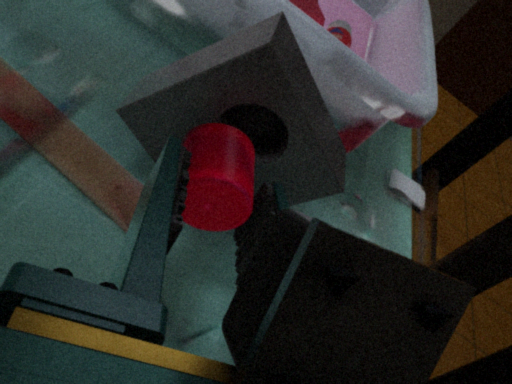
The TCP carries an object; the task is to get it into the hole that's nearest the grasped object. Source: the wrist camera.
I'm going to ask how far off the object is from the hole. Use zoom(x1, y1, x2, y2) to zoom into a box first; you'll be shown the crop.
zoom(140, 60, 330, 250)
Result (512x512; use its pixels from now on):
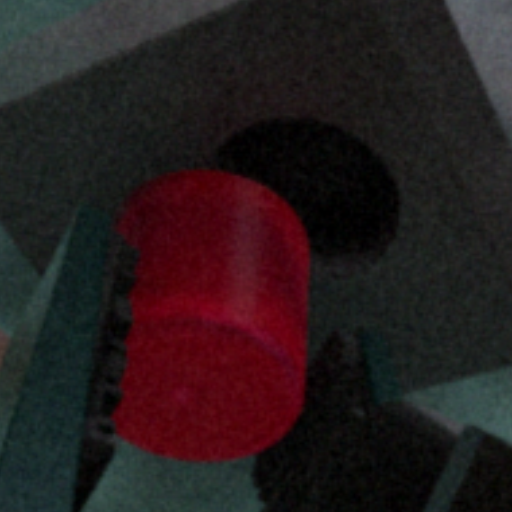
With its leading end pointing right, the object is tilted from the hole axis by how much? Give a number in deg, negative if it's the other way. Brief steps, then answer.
Leading end at (210, 246)
20 mm back along its center line: (194, 346)
If it were straight, that would be at (172, 334)
The difference has a component of 24.8 px right
At about 7.6 px/mm, that's 24.8 / 7.6 = 3.3 mm
Its back end leans asin(3.3 / 20) = 9° that way, so its leading end points left
=> -9
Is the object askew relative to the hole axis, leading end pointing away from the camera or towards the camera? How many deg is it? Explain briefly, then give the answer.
Leading end at (210, 246)
20 mm back along its center line: (194, 346)
If it were straight, that would be at (172, 334)
The difference has a component of 5.5 px away from the camera
At about 5.48 px/mm, that's 5.5 / 5.48 = 1.0 mm
Its back end leans asin(1.0 / 20) = 3° that way, so its leading end points towards the camera
=> Towards, 3°
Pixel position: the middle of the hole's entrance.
(300, 204)
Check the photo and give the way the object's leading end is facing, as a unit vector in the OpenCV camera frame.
[0.05, -0.73, 0.68]
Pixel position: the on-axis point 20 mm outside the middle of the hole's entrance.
(273, 282)
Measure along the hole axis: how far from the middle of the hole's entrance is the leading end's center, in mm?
15.7 mm
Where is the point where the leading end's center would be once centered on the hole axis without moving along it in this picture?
(279, 264)
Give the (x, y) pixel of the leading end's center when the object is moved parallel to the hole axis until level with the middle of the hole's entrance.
(235, 188)
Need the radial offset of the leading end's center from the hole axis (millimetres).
10.3 mm
